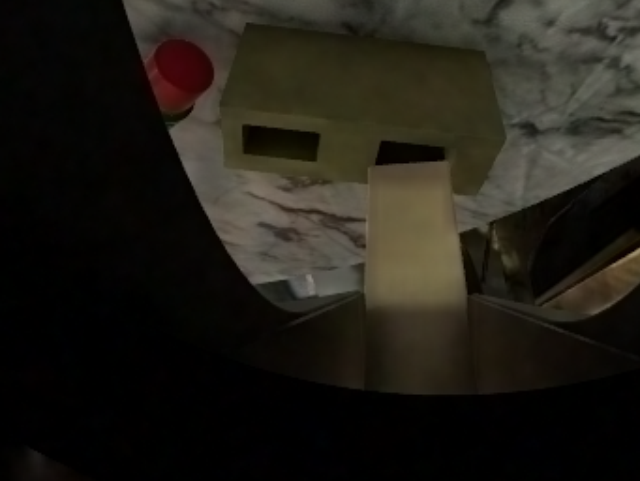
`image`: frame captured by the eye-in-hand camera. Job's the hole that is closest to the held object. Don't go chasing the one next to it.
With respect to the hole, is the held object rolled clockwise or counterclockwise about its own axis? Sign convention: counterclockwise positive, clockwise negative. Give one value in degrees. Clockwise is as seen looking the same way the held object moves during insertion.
17
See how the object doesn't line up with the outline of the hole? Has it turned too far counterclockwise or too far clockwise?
counterclockwise
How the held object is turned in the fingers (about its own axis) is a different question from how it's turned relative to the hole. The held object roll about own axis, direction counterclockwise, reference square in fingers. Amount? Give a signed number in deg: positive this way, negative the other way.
5
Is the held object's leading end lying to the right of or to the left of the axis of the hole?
Left
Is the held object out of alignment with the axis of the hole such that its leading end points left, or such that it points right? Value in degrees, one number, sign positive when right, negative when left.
0
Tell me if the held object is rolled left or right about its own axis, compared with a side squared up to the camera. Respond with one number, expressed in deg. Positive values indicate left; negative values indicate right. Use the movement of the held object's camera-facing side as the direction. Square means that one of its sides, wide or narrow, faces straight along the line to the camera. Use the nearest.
4
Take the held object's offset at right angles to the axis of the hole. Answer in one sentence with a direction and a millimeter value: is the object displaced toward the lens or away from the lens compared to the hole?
It is displaced 6.5 mm toward the lens.
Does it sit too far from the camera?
No.
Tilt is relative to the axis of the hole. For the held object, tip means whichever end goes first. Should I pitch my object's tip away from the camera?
No.
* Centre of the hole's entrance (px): (415, 159)
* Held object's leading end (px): (410, 178)
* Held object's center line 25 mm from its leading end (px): (414, 249)
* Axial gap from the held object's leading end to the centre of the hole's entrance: 0.0120 m
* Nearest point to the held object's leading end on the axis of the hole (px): (417, 189)
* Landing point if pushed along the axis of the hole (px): (408, 147)
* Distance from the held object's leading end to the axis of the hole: 0.0068 m
